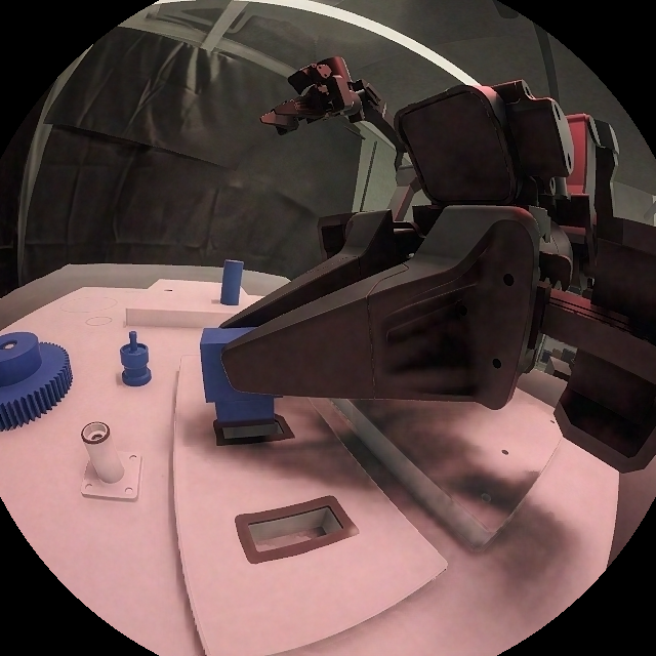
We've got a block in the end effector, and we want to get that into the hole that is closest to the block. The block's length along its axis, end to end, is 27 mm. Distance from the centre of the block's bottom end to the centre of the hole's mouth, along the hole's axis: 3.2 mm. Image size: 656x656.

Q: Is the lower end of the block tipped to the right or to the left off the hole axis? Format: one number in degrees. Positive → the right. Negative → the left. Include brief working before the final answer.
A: Lower end at (245, 418)
20 mm back along its center line: (241, 358)
If it were straight, that would be at (248, 358)
The difference has a component of 6.6 px to the left
At about 3.68 px/mm, that's 6.6 / 3.68 = 1.8 mm
Its top leans asin(1.8 / 20) = 5° that way, so its lower end points to the right
So: 5
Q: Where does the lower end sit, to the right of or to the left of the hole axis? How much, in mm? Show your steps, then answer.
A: Lower end at (245, 418), hole at (251, 425)
Gap along the axis ≈ 3.2 mm
Pushed straight in, it lands at (245, 426)
Its miss has a component of 6.4 px to the left
Scale that way ≈ 3.2 px/mm
Offset = 6.4 / 3.2 = 2.0 mm
So: Left, 2.0 mm
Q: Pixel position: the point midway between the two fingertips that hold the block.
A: (224, 362)
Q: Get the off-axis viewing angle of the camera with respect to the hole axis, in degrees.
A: 51°
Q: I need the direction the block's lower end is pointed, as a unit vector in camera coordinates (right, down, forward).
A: [-0.09, 0.95, 0.29]
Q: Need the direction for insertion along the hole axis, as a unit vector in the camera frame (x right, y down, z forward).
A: [-0.18, 0.95, 0.26]
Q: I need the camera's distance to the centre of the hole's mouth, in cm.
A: 8.2 cm
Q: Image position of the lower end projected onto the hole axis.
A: (252, 417)
